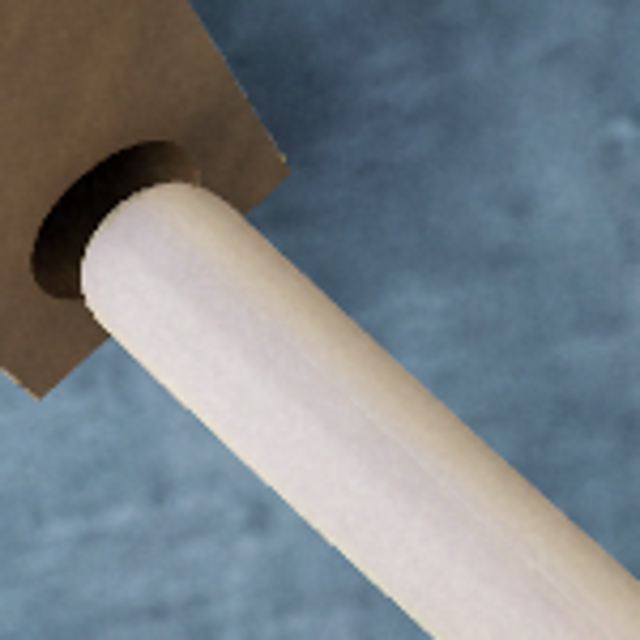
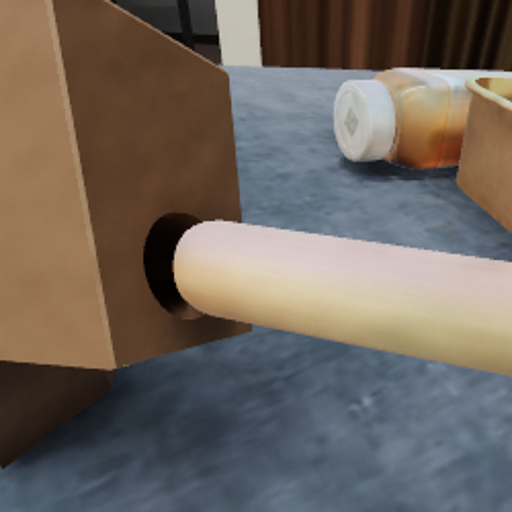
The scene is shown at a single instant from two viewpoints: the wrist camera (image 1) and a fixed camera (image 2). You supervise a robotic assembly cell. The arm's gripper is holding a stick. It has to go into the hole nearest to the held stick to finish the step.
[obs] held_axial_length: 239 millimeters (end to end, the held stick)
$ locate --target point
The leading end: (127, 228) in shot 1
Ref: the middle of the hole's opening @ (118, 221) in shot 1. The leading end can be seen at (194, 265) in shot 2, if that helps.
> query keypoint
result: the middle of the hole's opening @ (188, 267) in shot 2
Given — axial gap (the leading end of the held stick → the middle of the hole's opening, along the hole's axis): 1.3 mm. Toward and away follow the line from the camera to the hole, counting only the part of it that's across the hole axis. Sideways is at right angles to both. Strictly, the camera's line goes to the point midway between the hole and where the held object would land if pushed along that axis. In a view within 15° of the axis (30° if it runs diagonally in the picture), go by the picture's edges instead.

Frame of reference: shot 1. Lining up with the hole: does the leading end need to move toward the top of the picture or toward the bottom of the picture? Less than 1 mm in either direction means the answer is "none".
none

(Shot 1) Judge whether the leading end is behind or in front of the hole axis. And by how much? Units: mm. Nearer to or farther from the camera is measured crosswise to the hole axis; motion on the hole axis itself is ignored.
in front, 0.3 mm

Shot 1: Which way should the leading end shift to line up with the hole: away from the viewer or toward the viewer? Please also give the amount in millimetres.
away, 0.3 mm

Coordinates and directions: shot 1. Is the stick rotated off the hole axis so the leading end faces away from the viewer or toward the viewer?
toward

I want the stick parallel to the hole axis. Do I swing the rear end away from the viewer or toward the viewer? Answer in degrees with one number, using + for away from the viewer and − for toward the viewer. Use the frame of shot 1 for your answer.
-9

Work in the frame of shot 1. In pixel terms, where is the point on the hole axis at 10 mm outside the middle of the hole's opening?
(191, 290)

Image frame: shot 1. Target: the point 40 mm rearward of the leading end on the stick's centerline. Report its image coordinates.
(458, 525)

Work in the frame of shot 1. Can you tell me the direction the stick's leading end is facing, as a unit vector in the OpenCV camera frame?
[-0.75, -0.65, 0.12]

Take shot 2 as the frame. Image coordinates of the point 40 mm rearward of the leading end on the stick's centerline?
(431, 305)

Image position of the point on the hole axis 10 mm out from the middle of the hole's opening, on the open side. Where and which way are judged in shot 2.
(239, 266)

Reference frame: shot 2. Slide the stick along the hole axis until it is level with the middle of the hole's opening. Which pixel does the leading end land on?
(188, 265)

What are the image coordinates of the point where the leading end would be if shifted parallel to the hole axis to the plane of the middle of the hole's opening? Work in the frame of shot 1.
(117, 219)

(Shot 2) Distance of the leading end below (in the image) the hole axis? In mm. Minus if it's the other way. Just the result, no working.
-0.3
